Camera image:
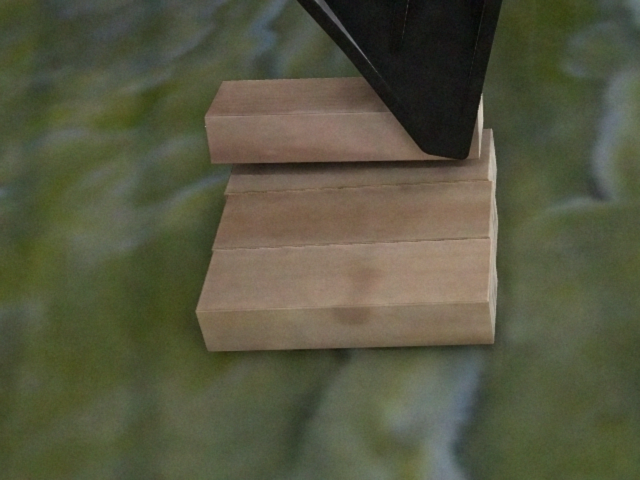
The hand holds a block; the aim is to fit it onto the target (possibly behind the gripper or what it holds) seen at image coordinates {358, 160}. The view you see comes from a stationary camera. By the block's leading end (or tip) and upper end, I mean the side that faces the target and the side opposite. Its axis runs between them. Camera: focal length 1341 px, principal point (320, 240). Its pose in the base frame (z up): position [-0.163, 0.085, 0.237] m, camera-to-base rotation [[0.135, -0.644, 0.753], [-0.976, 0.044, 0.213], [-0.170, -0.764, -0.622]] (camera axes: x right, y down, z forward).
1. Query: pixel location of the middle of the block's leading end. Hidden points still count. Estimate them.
(348, 142)

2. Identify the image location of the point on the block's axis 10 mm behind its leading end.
(345, 110)

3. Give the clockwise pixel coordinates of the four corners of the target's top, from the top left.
(238, 142), (493, 127), (490, 180), (222, 194)

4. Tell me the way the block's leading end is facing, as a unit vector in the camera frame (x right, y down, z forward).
[0.09, 0.86, 0.50]

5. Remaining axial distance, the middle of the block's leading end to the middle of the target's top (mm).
5.1 mm

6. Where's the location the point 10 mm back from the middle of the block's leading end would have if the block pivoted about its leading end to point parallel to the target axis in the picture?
(342, 113)

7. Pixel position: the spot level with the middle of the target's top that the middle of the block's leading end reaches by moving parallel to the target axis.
(351, 156)

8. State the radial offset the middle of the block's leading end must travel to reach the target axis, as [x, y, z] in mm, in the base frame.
[-2.0, -2.3, 0.0]

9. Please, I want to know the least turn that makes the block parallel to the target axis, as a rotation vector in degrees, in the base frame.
[-3, -9, 0]

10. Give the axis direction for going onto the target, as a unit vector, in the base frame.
[0.00, 0.00, -1.00]

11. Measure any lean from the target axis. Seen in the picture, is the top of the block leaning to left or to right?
right

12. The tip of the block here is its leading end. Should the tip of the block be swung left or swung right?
It should be swung right.

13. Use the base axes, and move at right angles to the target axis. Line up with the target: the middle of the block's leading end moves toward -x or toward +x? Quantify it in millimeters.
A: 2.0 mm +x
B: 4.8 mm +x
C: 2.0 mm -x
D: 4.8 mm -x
C

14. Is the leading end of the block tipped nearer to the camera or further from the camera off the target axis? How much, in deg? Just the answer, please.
9° nearer

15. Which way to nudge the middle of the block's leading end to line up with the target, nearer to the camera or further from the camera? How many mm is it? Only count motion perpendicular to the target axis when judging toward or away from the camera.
2.4 mm nearer

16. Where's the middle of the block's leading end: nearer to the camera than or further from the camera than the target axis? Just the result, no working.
Further

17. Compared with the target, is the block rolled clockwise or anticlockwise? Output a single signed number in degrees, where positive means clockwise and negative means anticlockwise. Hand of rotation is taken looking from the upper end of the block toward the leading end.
-1
